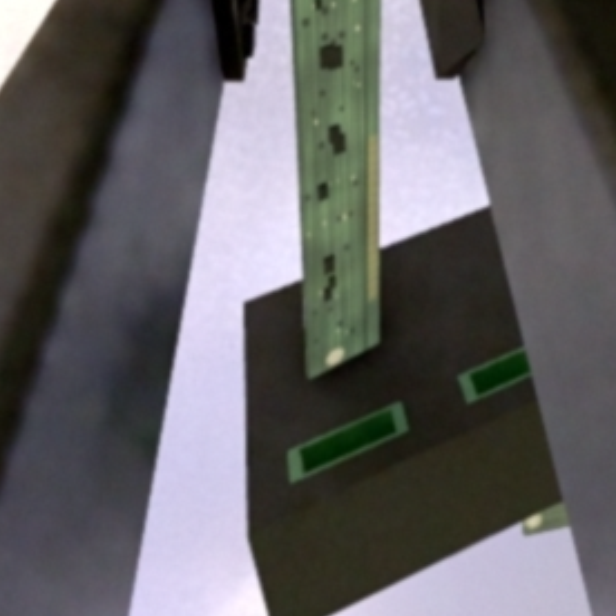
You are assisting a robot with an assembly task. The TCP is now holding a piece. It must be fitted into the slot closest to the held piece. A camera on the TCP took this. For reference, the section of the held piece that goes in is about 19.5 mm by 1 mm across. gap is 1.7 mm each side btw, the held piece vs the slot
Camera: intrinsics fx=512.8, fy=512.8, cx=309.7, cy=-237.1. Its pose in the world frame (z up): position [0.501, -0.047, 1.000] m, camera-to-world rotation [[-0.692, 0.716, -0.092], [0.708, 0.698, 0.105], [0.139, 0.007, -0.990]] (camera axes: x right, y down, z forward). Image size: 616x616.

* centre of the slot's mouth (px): (347, 440)
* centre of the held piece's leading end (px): (343, 358)
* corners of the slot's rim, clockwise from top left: (298, 449), (391, 408), (396, 432), (301, 475)
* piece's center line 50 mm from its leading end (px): (340, 212)
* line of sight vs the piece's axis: 26 degrees
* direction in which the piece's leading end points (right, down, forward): [0.03, 0.97, 0.25]
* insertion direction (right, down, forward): [0.23, 0.97, 0.04]
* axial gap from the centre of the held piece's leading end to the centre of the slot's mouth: 4 mm
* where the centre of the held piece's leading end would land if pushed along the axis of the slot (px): (347, 372)
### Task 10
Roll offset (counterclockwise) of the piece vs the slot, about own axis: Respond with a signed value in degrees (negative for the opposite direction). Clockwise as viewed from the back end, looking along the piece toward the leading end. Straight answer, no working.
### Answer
9
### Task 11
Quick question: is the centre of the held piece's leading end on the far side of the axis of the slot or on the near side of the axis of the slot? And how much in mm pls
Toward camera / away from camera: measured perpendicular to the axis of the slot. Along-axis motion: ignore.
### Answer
far side, 12 mm
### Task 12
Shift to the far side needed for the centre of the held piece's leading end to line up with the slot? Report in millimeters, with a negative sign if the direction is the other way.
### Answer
-12
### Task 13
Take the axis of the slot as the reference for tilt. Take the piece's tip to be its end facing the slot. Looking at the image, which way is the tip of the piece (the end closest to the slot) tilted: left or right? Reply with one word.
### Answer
left
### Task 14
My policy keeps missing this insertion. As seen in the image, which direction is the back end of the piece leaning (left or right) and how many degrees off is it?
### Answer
Right, 8 degrees
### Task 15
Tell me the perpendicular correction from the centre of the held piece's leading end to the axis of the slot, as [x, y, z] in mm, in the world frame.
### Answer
[2.2, -1.4, 12.5]
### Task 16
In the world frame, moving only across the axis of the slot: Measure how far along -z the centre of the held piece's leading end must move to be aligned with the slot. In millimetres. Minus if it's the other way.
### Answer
-12
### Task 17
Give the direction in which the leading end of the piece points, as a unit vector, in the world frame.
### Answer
[0.65, 0.72, -0.24]
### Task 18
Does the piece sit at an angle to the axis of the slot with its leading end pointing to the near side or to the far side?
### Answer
far side
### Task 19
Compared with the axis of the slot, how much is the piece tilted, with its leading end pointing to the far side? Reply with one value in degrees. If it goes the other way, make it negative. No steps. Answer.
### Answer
15
